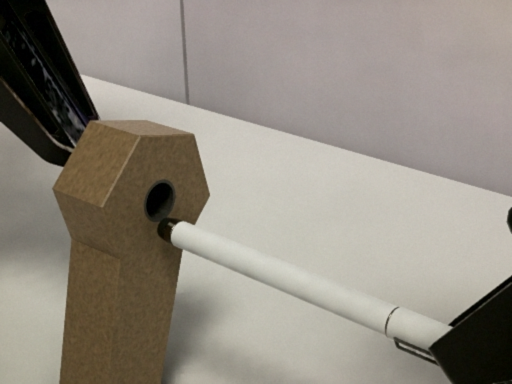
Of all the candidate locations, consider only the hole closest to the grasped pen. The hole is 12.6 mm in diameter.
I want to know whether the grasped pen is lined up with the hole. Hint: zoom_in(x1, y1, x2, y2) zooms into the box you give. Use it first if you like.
zoom_in(120, 160, 260, 300)
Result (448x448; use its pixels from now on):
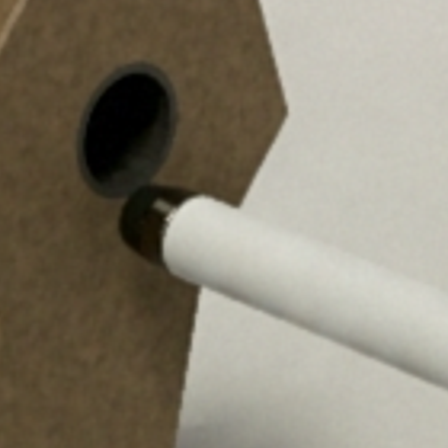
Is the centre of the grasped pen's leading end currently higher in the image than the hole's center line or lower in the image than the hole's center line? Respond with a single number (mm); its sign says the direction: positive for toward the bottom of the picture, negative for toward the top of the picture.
8
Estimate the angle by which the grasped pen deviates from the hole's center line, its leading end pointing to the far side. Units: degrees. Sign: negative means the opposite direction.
0.5
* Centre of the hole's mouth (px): [128, 130]
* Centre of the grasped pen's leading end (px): [131, 211]
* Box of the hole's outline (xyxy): [84, 72, 170, 189]
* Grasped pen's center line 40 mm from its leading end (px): [422, 332]
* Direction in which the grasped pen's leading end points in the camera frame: [-0.76, -0.27, 0.60]
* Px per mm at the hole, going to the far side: 6.4
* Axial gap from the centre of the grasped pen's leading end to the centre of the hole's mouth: 3 mm
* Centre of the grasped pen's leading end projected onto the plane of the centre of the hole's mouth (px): [108, 202]
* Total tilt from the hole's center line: 1.3 deg
